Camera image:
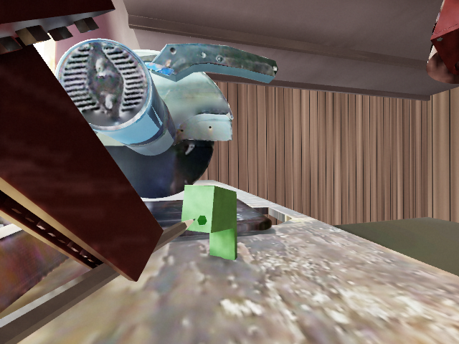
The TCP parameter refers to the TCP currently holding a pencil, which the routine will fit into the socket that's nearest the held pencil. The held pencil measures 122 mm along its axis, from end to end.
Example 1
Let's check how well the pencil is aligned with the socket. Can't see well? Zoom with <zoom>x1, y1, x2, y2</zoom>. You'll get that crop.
<zoom>140, 160, 240, 260</zoom>
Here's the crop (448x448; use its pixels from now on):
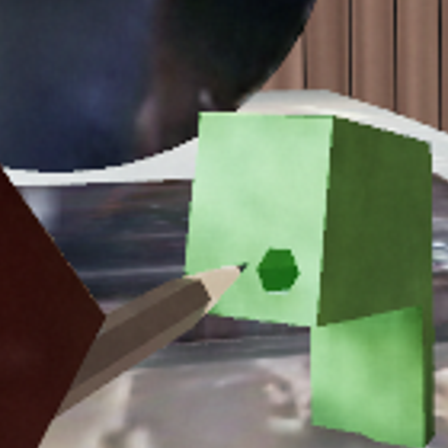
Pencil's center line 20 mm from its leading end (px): (176, 306)
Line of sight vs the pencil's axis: 33°
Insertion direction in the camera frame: [0.37, 0.19, 0.91]
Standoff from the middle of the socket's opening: 6.0 mm
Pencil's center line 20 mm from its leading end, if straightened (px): (170, 268)
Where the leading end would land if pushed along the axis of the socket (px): (265, 263)
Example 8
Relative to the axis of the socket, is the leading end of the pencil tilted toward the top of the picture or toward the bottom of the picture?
Up
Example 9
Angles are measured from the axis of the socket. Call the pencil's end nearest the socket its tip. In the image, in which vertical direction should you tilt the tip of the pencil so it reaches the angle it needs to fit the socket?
Down
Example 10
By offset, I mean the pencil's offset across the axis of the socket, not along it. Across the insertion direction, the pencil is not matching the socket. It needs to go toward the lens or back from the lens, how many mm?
Toward the lens, 2.2 mm.
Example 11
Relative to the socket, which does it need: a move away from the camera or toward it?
toward
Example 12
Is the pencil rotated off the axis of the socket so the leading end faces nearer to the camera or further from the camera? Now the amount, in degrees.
Further, 2°
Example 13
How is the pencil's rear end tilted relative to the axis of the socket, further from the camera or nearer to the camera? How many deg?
Nearer, 2°
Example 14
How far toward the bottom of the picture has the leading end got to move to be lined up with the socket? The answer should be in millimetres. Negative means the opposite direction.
1.4
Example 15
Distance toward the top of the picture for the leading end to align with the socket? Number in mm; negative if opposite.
-1.4
